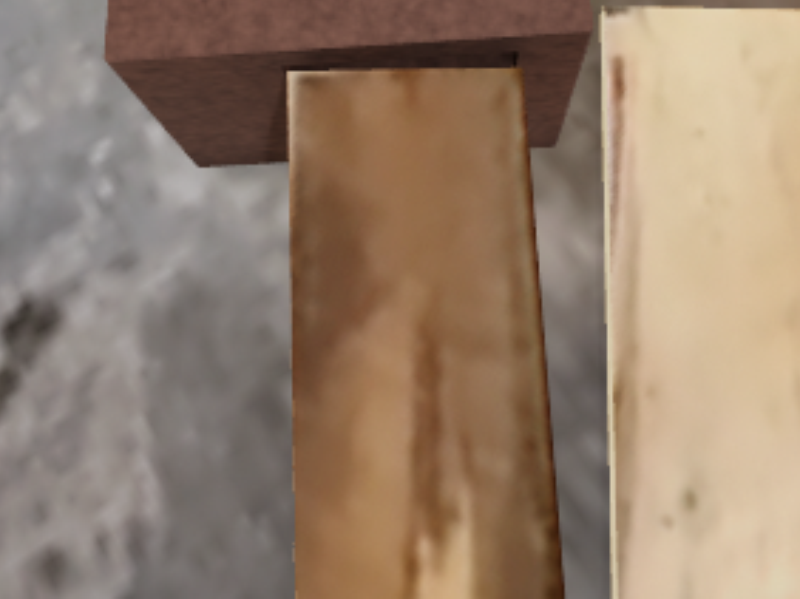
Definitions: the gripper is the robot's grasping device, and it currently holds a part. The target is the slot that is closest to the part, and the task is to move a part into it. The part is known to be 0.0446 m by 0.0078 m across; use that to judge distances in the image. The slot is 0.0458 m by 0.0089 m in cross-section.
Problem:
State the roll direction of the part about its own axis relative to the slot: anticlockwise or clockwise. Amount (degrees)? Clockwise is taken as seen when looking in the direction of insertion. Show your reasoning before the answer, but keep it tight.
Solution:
Across its leading end, its midline runs from (289, 77) to (520, 68)
Matched to the slot, that would run from (290, 79) to (521, 66)
So it's rolled about 3° clockwise
Final answer: clockwise, 3 degrees
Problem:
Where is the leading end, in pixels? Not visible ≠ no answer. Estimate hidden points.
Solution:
(405, 73)
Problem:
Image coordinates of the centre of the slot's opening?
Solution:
(400, 67)
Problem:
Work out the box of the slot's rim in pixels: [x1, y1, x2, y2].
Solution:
[280, 51, 518, 82]
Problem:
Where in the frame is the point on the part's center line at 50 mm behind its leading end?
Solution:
(417, 342)
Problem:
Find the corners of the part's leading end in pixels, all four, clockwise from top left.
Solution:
(287, 70), (523, 61), (518, 76), (291, 84)
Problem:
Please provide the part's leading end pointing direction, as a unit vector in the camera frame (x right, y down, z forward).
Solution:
[-0.04, -0.92, 0.38]
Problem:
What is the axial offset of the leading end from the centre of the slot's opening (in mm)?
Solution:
2.2 mm
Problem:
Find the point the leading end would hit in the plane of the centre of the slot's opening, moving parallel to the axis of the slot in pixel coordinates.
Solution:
(404, 62)
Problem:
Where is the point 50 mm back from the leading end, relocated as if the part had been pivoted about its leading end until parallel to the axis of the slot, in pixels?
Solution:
(419, 341)
